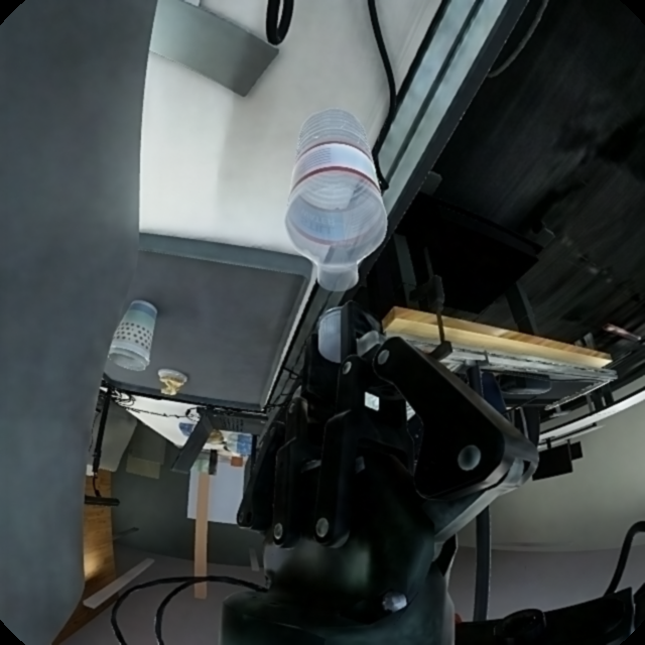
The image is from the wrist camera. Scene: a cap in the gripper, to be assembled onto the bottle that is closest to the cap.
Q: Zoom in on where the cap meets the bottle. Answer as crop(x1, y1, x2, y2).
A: crop(280, 220, 440, 380)
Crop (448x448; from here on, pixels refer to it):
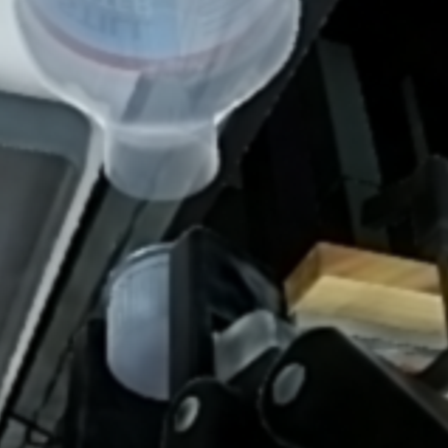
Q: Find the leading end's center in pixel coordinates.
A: (175, 294)
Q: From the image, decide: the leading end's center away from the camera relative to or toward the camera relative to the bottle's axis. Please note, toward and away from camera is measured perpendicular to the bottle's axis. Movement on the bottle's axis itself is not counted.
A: Away
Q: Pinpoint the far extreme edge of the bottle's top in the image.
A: (161, 158)
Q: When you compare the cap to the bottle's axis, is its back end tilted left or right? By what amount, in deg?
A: Right, 1°
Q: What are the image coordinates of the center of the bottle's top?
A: (159, 120)
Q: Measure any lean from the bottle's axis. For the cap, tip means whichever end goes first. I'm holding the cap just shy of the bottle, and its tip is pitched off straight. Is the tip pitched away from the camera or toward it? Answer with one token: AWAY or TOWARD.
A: AWAY
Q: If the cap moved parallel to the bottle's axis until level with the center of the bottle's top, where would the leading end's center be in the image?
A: (170, 155)
